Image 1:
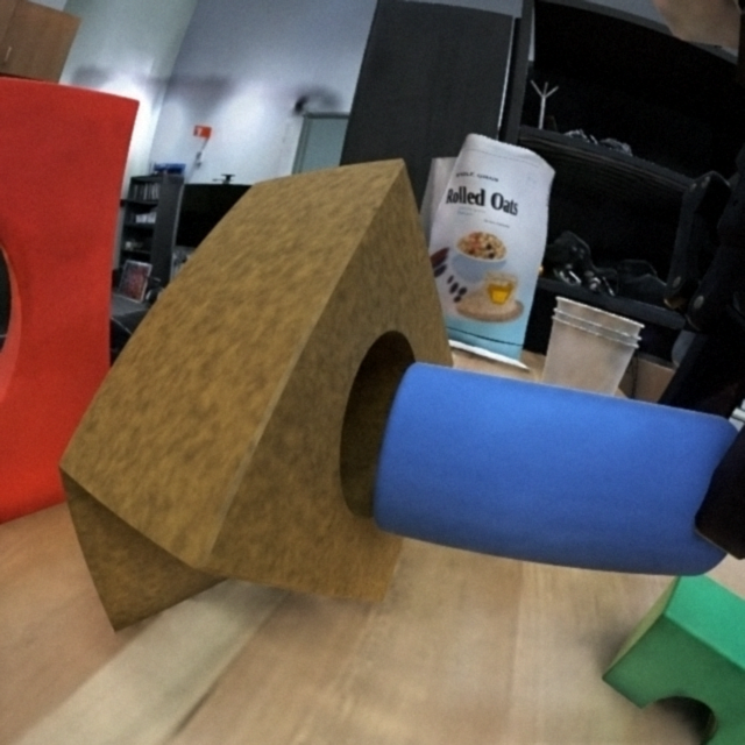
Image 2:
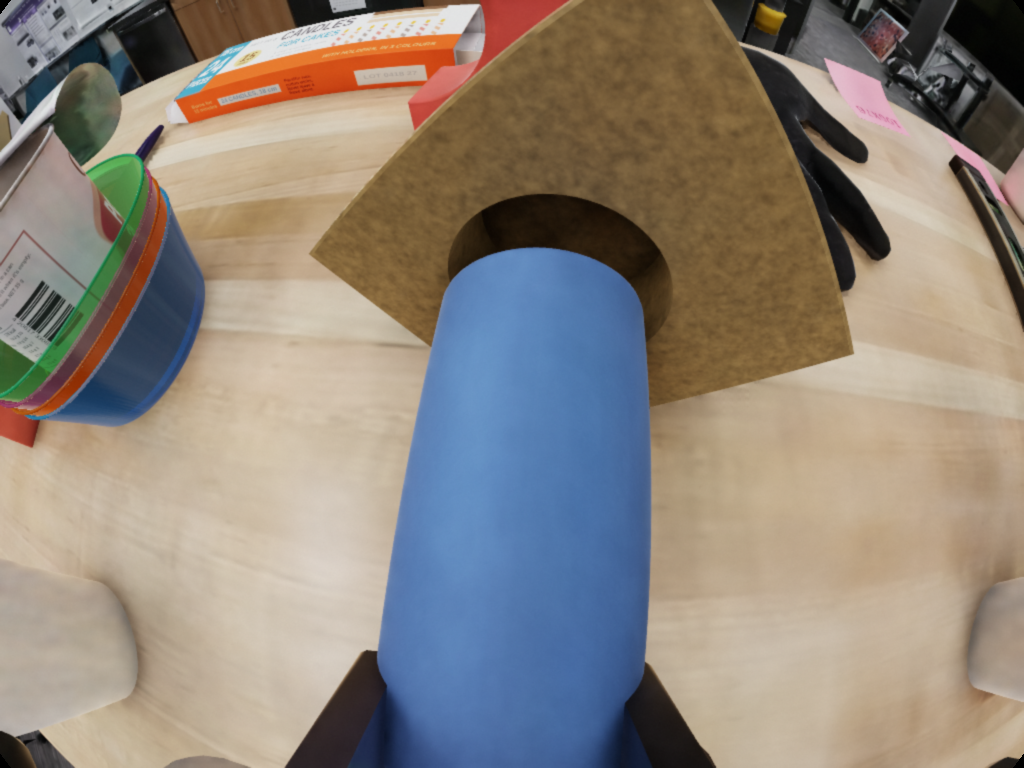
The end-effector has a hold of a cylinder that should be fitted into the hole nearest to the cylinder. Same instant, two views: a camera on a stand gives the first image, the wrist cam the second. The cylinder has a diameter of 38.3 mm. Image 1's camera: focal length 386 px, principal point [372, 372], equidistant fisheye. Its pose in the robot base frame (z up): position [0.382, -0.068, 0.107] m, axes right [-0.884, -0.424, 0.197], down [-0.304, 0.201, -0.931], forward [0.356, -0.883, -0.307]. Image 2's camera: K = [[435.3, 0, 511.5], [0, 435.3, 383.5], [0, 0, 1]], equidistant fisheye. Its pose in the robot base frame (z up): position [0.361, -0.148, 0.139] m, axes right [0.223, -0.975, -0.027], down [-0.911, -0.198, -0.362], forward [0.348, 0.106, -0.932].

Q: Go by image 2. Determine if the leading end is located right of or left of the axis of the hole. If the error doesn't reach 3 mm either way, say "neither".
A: neither
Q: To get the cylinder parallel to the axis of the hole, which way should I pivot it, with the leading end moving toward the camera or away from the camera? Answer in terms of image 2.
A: Away
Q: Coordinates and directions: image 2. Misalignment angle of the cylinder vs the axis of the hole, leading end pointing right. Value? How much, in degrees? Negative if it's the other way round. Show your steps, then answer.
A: Leading end at [542, 316]
50 mm back along its center line: [518, 594]
If it were straight, that would be at [473, 585]
The difference has a component of 46.5 px right
At about 6.96 px/mm, that's 46.5 / 6.96 = 6.7 mm
Its tail end leans asin(6.7 / 50) = 8° that way, so its leading end points left
Answer: -8
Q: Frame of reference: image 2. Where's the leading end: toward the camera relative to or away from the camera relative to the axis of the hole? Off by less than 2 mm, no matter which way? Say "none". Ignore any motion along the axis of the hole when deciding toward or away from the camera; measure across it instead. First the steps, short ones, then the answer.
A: Image 2: leading end at [542, 316], hole at [557, 292]
Image 1: leading end at [398, 446], hole at [387, 426]
Let g be the gap along the axis, d the offset away from image 2's camera, and s the offset to the right in image 2
s ≈ -1.7 mm
In image 2 it looks 5.2 mm out along the axis: 0.71 g + 0.71 d + 0.01 s = 5.2
In image 1 it looks 3.9 mm across the axis (down is positive): 0.95 d - 0.32 s = 3.9
Solving: g = 3.8 mm, d = 3.5 mm
Answer: Away
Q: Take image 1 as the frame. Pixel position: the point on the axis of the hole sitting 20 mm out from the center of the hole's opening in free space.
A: [473, 441]
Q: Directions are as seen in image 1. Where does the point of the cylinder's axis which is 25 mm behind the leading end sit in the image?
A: [509, 468]
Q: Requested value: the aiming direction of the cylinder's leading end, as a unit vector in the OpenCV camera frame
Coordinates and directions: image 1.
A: [-0.95, -0.17, 0.27]
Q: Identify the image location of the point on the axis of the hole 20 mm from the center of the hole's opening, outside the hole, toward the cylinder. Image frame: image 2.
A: [537, 377]
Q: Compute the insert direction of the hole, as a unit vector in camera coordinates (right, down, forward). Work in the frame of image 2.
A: [0.22, -0.82, 0.53]
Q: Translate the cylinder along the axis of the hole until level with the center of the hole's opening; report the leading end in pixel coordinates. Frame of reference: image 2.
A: [545, 302]
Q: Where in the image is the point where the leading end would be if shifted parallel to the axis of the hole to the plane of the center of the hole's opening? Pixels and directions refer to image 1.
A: [383, 443]
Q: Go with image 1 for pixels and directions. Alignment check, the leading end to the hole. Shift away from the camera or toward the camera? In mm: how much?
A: 0.4 mm away
